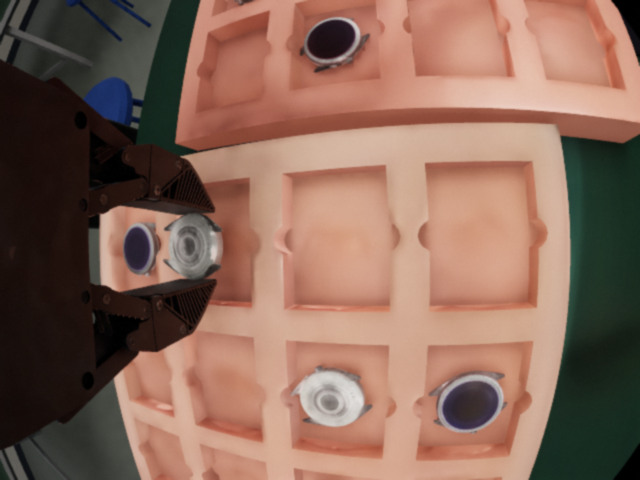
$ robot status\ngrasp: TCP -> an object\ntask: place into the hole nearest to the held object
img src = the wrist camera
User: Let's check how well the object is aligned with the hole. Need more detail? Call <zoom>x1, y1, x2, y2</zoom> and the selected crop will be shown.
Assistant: <zoom>130, 140, 340, 350</zoom>
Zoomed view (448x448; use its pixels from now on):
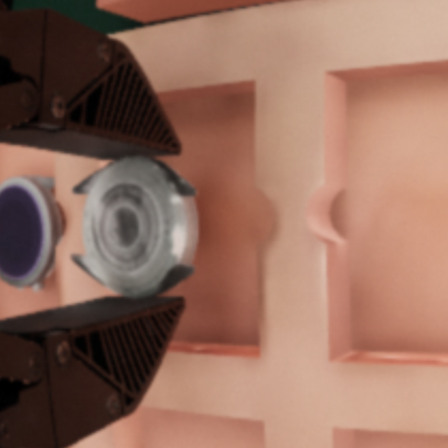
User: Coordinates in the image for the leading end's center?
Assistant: (146, 227)
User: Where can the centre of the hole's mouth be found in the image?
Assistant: (172, 221)
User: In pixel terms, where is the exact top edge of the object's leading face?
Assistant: (145, 158)
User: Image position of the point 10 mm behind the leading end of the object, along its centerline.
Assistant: (124, 227)
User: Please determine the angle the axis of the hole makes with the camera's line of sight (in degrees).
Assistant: 37°
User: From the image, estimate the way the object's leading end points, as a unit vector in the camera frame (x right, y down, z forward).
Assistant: [0.30, 0.00, 0.95]
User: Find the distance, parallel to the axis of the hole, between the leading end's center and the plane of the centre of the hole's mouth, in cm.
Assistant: 0.3 cm
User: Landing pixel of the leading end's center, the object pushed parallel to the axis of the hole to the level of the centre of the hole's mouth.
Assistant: (152, 226)
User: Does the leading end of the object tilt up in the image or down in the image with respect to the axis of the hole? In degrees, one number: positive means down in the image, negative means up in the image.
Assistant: 0
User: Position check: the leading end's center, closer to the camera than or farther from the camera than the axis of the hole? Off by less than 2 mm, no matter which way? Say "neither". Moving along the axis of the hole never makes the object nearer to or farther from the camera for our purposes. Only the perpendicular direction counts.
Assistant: Farther
